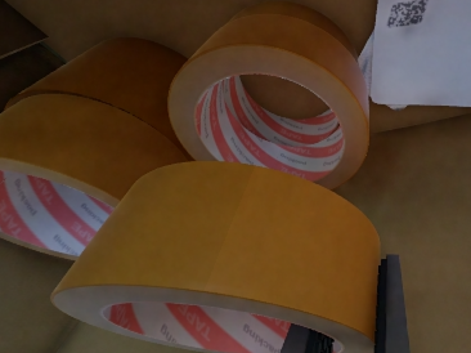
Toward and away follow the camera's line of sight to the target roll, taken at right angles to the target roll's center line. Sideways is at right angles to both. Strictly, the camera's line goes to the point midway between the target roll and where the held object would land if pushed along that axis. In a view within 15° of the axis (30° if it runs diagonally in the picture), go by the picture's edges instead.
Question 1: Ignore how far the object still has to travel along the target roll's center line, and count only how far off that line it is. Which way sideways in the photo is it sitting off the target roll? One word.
right
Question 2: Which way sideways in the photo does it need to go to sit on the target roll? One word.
left
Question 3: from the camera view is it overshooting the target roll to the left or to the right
to the right
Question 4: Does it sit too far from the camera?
Yes.
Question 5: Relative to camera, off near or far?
Far
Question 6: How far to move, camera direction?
8.5 mm toward the camera.
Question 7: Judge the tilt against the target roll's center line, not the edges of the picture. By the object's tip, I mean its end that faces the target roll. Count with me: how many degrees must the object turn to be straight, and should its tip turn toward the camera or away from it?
4 degrees, away from the camera.
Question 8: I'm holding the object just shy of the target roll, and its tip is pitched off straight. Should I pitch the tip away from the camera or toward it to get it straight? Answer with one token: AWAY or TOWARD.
AWAY
